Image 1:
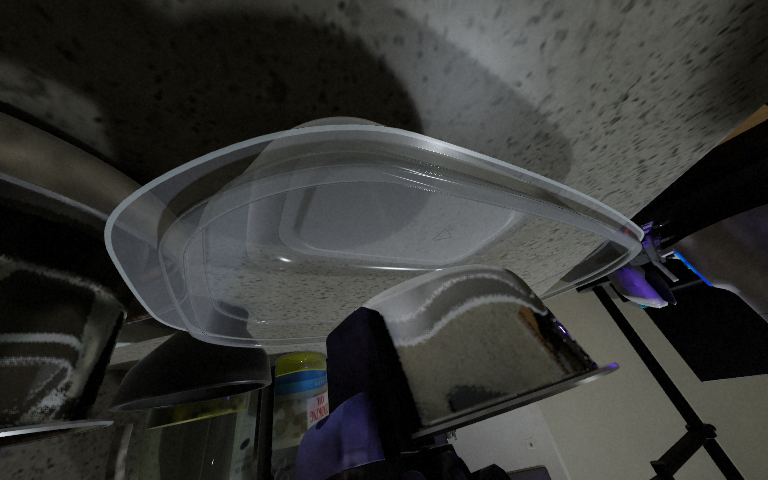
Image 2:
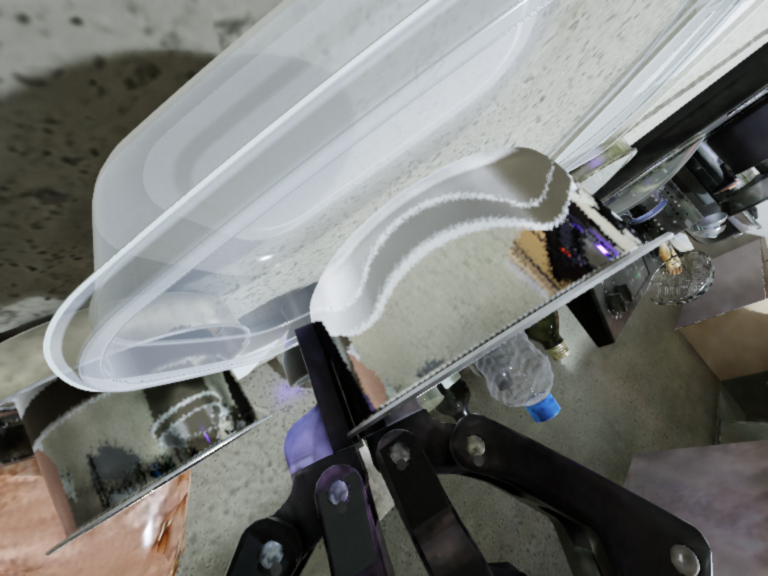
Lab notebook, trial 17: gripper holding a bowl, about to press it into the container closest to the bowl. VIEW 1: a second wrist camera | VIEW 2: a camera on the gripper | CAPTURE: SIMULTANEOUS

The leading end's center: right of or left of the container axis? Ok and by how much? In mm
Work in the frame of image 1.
9 mm left

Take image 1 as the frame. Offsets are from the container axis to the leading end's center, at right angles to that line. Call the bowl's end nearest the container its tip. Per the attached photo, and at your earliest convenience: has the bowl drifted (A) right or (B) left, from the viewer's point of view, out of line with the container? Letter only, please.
B

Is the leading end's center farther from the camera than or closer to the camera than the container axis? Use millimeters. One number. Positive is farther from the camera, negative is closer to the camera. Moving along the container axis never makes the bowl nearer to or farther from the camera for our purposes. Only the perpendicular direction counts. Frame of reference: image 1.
-8

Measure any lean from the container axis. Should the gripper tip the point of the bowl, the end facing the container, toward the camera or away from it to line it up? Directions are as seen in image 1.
Toward the camera

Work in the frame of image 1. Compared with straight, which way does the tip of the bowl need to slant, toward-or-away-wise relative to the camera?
Toward the camera

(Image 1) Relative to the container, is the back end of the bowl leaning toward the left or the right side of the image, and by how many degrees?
Toward the right side, 7 degrees

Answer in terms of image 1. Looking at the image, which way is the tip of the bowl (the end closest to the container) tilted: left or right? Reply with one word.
left
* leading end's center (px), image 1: [423, 315]
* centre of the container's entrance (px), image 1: [438, 302]
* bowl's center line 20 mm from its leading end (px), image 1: [440, 356]
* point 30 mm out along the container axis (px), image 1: [457, 363]
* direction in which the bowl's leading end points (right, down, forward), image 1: [-0.27, -0.73, 0.62]
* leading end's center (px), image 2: [424, 248]
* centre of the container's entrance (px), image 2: [442, 215]
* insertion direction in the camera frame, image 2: [-0.53, -0.83, 0.17]
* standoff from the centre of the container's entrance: 6 mm
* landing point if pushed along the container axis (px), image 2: [414, 234]
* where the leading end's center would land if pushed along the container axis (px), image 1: [420, 303]
